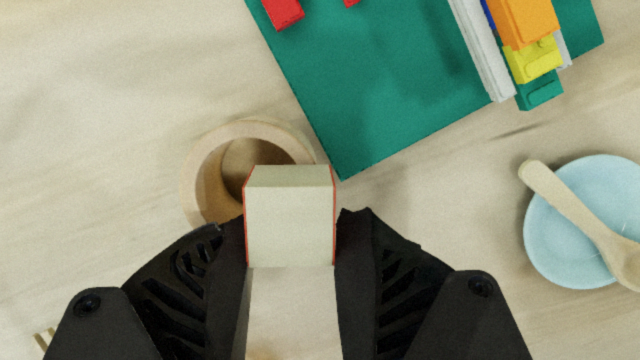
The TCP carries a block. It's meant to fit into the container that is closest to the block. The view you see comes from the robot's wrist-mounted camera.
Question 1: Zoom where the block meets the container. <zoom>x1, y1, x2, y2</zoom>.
<zoom>120, 10, 470, 360</zoom>
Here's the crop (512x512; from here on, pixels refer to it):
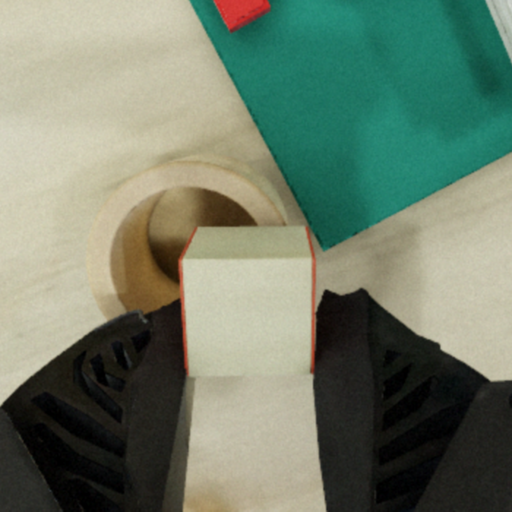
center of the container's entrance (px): (190, 266)
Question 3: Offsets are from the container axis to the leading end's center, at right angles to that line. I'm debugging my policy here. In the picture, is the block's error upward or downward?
Downward
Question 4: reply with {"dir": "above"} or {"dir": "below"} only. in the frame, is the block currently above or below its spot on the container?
{"dir": "below"}
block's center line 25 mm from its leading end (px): (249, 312)
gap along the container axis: 3.1 mm
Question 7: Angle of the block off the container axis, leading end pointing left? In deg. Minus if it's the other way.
0
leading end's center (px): (252, 276)
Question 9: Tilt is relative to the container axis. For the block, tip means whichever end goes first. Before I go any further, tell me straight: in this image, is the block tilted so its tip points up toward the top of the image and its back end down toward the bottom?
Yes
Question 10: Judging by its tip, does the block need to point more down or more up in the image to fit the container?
down
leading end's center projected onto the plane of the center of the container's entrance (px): (252, 274)
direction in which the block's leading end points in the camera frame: [-0.04, -0.29, 0.96]
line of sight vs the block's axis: 20°
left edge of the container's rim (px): (110, 267)
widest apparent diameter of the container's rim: 160 px
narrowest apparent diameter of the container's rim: 152 px
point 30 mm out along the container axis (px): (172, 297)
